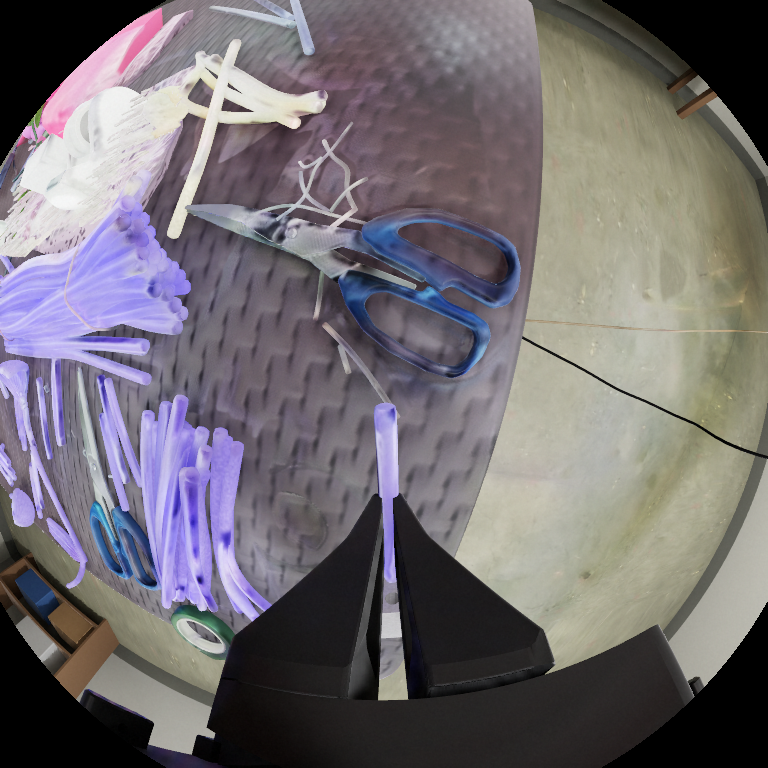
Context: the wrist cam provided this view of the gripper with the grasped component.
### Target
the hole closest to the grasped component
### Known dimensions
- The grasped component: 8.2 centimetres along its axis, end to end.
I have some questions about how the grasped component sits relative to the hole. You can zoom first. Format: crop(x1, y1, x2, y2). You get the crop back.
crop(330, 530, 470, 670)
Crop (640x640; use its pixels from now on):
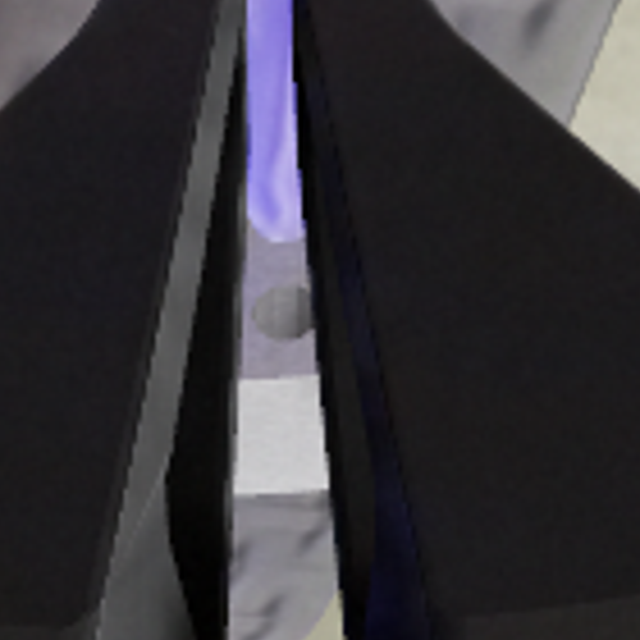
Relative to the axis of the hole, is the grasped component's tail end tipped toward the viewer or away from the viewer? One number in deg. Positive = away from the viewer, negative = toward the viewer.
4
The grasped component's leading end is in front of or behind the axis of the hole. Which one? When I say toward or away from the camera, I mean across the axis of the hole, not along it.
in front
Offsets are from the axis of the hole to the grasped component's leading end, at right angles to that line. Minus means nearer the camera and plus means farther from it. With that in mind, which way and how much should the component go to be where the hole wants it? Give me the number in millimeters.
+6.5 mm
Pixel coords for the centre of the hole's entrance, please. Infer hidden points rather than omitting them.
(287, 312)
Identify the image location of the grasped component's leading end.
(283, 223)
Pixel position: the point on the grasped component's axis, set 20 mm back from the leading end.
(278, 90)
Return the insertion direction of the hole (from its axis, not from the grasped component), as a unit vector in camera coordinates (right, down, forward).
[0.03, 0.94, 0.35]
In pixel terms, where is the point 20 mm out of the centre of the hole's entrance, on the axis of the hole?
(285, 224)
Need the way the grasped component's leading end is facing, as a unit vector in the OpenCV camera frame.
[0.04, 0.96, 0.28]
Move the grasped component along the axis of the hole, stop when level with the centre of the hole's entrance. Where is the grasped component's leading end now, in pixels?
(286, 359)
